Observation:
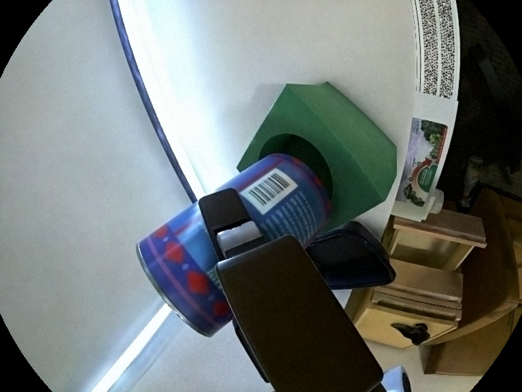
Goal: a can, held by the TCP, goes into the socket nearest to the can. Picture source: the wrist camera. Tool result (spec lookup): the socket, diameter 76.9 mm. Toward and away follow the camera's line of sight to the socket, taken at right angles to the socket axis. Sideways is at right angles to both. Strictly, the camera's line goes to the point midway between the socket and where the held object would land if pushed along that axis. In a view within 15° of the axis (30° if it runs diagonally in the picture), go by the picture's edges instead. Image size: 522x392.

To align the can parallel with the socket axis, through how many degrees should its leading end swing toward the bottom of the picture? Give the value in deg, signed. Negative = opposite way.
6
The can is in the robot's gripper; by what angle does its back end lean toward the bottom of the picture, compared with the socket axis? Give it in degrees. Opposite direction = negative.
6
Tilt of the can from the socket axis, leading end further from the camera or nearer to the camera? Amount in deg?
nearer, 9 degrees
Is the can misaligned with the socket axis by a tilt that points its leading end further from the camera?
no
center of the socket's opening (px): (290, 179)
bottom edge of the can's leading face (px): (317, 229)
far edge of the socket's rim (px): (267, 195)
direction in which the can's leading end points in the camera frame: [0.71, -0.53, 0.46]
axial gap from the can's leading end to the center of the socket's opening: 0.0080 m
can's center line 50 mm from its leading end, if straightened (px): (246, 224)
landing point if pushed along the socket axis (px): (298, 190)
